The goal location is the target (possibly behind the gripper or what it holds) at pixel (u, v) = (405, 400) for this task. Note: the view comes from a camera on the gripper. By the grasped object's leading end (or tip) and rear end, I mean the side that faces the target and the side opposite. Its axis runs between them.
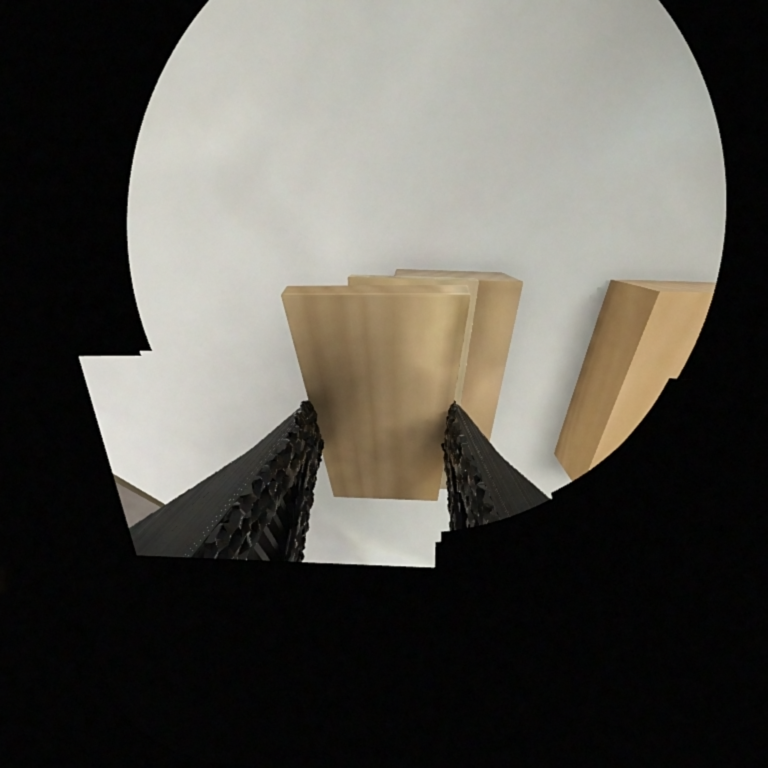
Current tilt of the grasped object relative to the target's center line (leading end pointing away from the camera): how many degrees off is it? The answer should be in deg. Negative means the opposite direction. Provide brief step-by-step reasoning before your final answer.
If it were straight, the grasped object would be seen about 32° from end-on
It's seen about 47° from end-on
Its rear end leans 47 - 32 = 15° away from the camera, so its leading end points towards the camera
Final answer: -15
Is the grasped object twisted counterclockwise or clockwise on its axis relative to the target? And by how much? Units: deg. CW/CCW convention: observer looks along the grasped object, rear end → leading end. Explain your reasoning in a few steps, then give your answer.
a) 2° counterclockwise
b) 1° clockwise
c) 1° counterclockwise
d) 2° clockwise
Across its leading end, its midline runs from [317, 413] to [448, 416]
Matched to the target, that would run from [317, 412] to [447, 418]
So it's rolled about 2° counterclockwise
Final answer: a
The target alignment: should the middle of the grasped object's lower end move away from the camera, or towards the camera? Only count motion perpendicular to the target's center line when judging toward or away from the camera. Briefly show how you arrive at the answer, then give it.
Leading end at [382, 415], target at [405, 400]
Gap along the axis ≈ 20.0 mm
Pushed straight on, it lands at [385, 389]
Its miss has a component of 9.1 px towards the camera
Scale that way ≈ 2.09 px/mm
Offset = 9.1 / 2.09 = 4.4 mm
Final answer: away
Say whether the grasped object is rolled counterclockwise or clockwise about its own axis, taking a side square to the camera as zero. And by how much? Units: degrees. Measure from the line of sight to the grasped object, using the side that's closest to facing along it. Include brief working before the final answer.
Across its leading end, its midline runs from [317, 413] to [448, 416]
Square to the camera, that would run from [317, 409] to [447, 420]
So it's rolled about 5° counterclockwise
Final answer: counterclockwise, 5°
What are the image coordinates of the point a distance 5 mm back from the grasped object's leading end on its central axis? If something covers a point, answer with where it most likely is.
[381, 425]
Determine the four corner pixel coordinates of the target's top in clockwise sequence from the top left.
[346, 276], [480, 280], [448, 490], [352, 484]
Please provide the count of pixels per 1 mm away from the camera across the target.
2.1
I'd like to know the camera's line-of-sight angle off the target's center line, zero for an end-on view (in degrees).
29°
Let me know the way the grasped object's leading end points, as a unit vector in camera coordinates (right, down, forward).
[0.06, -0.66, 0.75]
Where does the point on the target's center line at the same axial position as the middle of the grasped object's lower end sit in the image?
[405, 426]
